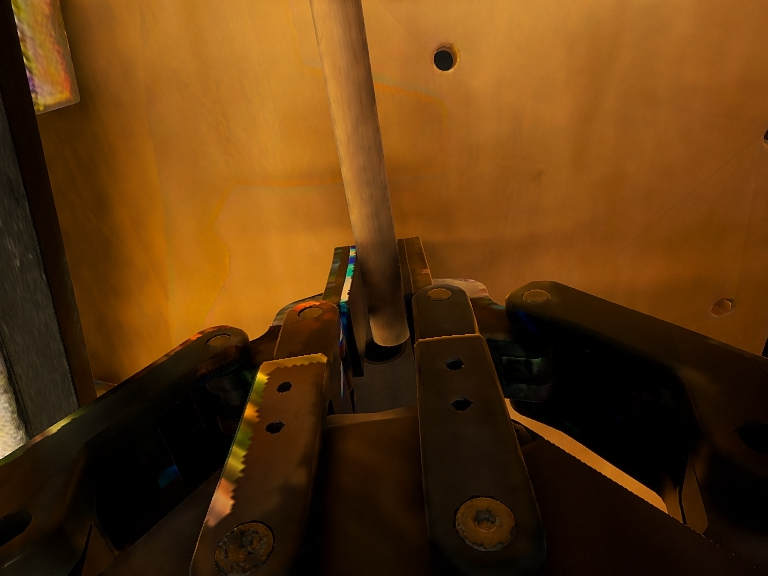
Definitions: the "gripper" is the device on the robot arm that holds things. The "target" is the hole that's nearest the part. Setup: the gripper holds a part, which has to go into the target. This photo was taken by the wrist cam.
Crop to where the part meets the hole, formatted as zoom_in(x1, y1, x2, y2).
zoom_in(290, 240, 460, 410)
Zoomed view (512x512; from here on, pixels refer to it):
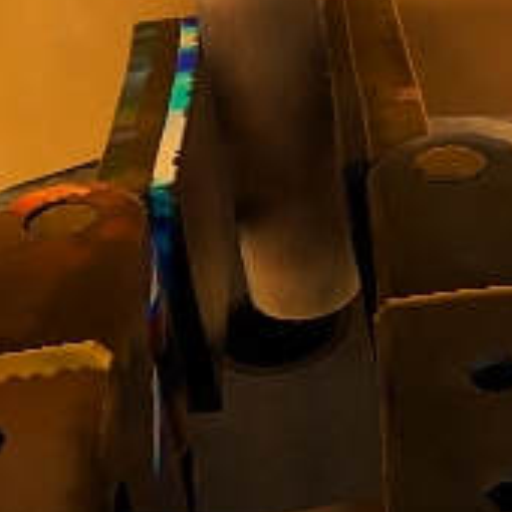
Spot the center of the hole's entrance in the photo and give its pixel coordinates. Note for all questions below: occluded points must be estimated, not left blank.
[279, 326]
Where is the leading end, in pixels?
[306, 290]
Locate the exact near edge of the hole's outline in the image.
[287, 364]
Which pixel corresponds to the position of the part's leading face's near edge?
[314, 321]
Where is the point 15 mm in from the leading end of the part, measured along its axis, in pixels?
[285, 164]
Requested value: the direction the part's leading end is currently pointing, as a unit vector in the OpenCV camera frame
[0.15, 0.88, 0.46]
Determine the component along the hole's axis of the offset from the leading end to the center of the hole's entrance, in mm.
3.8
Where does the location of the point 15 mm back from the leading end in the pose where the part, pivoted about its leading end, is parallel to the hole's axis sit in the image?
[276, 168]
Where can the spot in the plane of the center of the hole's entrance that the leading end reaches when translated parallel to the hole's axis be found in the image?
[313, 319]
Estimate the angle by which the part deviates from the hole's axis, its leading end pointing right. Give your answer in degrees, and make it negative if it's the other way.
-4
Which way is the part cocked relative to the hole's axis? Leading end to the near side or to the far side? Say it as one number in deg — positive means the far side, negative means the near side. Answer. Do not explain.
-2
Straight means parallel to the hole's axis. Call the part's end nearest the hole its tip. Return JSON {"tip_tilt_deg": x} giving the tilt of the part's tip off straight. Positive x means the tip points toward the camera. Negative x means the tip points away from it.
{"tip_tilt_deg": 2}
